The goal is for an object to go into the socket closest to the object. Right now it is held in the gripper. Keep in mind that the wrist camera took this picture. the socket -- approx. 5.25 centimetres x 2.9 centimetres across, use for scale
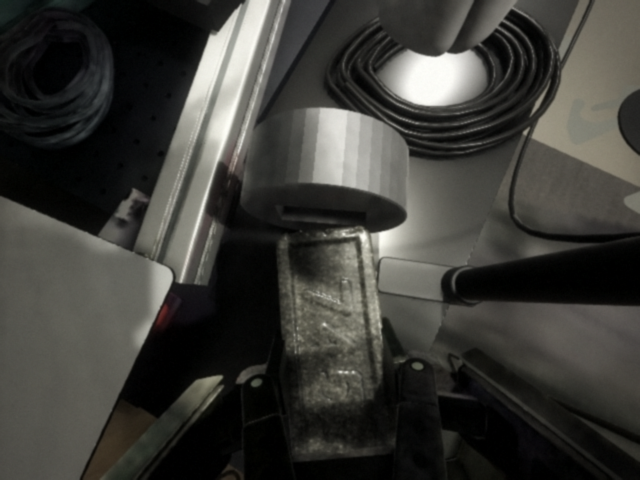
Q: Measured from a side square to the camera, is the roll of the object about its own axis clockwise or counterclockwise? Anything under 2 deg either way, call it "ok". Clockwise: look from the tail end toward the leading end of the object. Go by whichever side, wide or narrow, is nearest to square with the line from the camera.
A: ok
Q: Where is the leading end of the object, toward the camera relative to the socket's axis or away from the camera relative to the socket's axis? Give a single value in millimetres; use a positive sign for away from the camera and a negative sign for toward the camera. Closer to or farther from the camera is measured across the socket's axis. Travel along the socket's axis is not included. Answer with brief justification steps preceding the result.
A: Leading end at [322, 232], socket at [322, 216]
Gap along the axis ≈ 8.9 mm
Pushed straight in, it lands at [323, 217]
Its miss has a component of 1.0 px away from the camera
Scale that way ≈ 0.48 px/mm
Offset = 1.0 / 0.48 = 2.1 mm
So: 2.1
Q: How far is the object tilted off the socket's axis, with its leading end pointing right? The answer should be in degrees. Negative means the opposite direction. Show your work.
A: Leading end at [322, 232]
50 mm back along its center line: [332, 322]
If it were straight, that would be at [313, 322]
The difference has a component of 18.1 px right
At about 1.86 px/mm, that's 18.1 / 1.86 = 9.7 mm
Its tail end leans asin(9.7 / 50) = 11° that way, so its leading end points left
So: -11
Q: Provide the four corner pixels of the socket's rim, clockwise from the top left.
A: [272, 204], [372, 212], [365, 226], [281, 219]
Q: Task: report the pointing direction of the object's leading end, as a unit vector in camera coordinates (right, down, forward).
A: [-0.10, -0.97, 0.20]
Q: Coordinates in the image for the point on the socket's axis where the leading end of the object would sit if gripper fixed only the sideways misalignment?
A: [321, 231]
